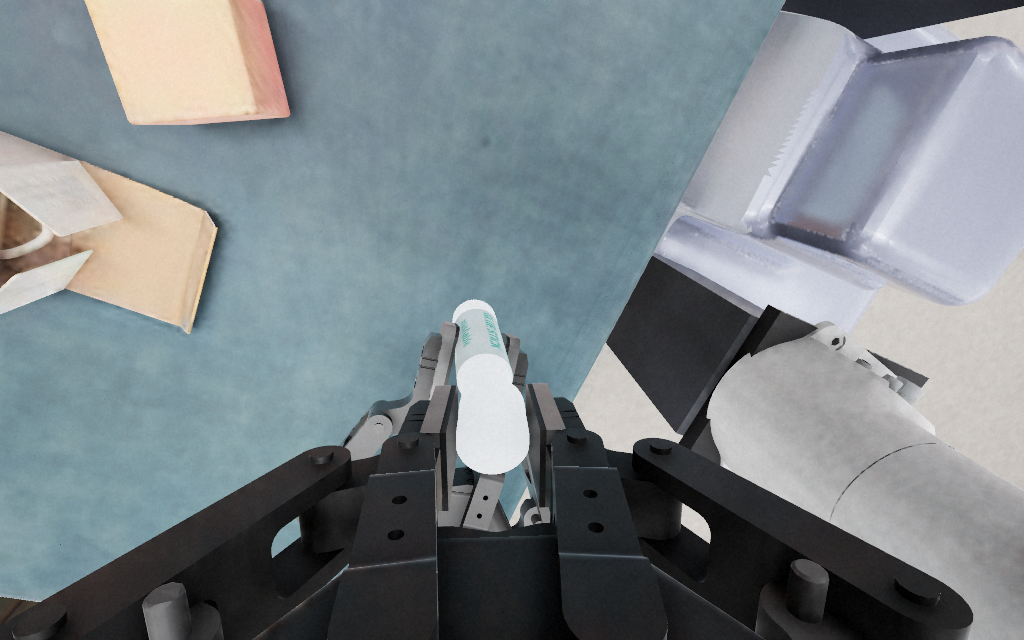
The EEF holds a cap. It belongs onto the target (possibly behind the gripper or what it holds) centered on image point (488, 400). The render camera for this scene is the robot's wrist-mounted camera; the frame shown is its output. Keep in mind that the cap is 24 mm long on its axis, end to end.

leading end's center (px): (492, 407)
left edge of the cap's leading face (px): (459, 413)
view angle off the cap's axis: 27°
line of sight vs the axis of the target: 32°
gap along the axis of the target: 8 mm
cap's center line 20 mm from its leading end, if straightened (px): (498, 441)

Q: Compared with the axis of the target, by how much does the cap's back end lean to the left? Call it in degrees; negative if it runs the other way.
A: 4

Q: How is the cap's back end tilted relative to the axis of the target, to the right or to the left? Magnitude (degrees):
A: left, 4°

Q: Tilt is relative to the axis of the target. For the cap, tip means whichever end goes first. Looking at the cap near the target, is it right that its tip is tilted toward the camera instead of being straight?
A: No

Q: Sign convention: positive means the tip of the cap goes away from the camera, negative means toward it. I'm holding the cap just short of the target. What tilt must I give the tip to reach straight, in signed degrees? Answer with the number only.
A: -6

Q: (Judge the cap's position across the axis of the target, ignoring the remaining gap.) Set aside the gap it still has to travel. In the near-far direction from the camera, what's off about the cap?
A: It's too near the camera.

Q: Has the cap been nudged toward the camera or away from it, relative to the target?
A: Toward it
